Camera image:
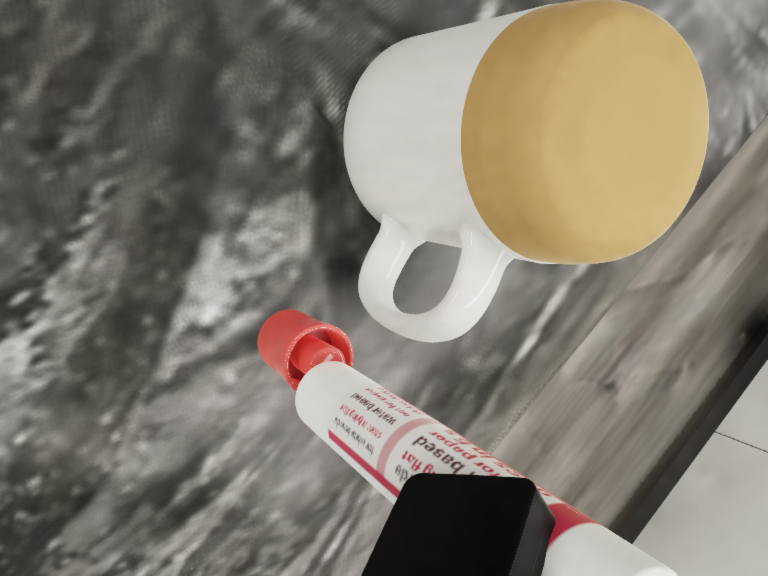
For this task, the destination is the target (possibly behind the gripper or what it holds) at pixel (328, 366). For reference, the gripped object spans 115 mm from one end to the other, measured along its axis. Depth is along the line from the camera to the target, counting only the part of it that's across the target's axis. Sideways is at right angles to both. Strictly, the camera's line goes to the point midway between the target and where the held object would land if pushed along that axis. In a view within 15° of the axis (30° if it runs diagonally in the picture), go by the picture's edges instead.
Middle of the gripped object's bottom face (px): (327, 394)
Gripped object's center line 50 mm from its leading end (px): (446, 484)
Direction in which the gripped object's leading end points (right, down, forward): [-0.49, -0.18, 0.85]
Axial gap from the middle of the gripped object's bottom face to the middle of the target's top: 2.1 mm
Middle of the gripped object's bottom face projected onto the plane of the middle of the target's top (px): (323, 391)
